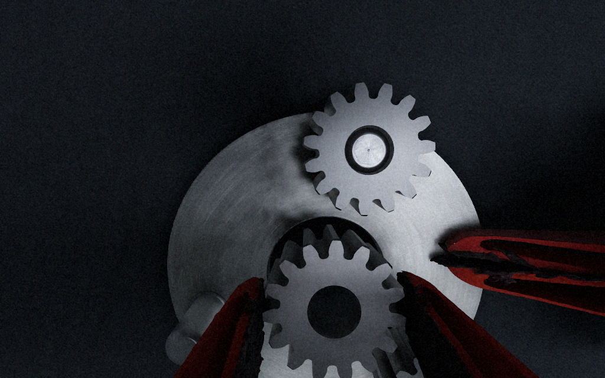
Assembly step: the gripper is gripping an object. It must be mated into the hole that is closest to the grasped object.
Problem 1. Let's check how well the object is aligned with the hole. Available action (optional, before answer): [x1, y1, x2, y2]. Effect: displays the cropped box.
[210, 138, 450, 378]
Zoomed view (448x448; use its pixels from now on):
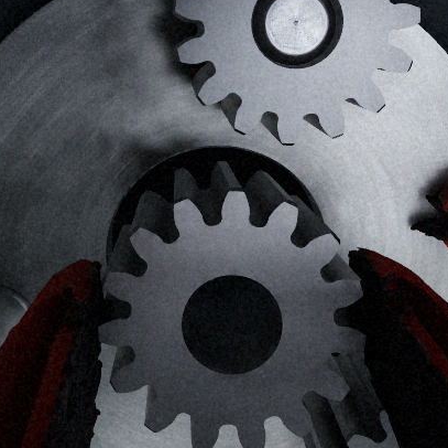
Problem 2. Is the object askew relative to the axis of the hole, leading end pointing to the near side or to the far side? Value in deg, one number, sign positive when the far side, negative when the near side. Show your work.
Leading end at (218, 264)
20 mm back along its center line: (228, 308)
If it were straight, that would be at (229, 318)
The difference has a component of 10.1 px to the near side
At about 5.68 px/mm, that's 10.1 / 5.68 = 1.8 mm
Its rear end leans asin(1.8 / 20) = 5° that way, so its leading end points to the far side
Answer: 5
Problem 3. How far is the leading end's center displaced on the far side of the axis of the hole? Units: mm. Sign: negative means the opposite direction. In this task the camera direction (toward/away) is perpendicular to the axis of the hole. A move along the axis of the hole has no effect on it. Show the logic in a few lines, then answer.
Leading end at (218, 264), hole at (217, 254)
Gap along the axis ≈ 13.3 mm
Pushed straight in, it lands at (213, 238)
Its miss has a component of 16.8 px to the near side
Scale that way ≈ 4.14 px/mm
Offset = 16.8 / 4.14 = 4.1 mm
Answer: -4.1
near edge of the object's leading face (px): (198, 162)
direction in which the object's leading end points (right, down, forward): [0.01, -0.03, 1.00]
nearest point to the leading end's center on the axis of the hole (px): (222, 282)
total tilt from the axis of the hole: 5°
